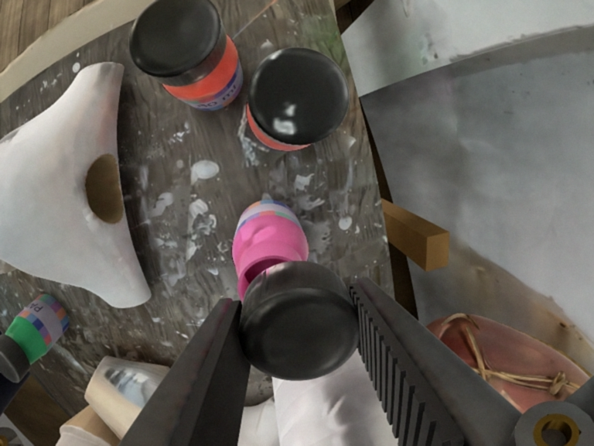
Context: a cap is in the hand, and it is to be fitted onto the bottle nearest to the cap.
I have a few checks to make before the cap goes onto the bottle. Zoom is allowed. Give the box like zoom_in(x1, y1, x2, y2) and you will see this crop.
zoom_in(170, 200, 380, 410)
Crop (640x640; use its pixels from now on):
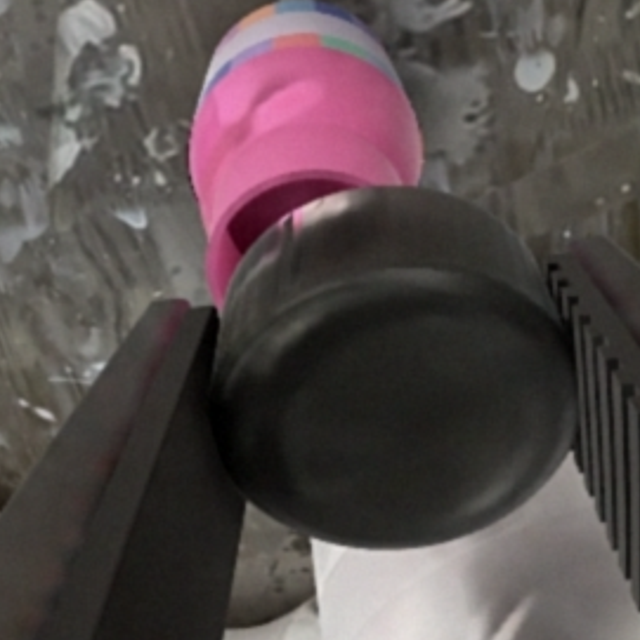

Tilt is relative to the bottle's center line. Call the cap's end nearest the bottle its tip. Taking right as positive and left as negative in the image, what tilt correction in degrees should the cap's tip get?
-3°

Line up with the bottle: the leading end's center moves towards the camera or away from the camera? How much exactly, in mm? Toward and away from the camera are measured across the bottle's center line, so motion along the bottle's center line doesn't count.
1 mm away

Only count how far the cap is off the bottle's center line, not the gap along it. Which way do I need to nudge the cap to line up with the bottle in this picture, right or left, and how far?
Left, 7 mm

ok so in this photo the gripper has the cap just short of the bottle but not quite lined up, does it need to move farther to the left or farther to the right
farther to the left

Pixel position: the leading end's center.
[386, 331]

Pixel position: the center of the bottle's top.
[315, 269]

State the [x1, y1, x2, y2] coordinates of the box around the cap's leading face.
[222, 183, 547, 450]

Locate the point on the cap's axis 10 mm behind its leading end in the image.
[393, 386]

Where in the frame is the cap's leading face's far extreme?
[402, 449]

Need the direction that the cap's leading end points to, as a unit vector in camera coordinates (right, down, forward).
[-0.07, -0.28, 0.96]

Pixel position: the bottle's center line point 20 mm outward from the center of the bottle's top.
[323, 358]

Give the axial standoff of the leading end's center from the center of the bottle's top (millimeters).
19

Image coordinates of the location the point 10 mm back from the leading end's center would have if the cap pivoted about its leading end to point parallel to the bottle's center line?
[398, 385]

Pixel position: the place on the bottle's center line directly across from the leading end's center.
[322, 350]
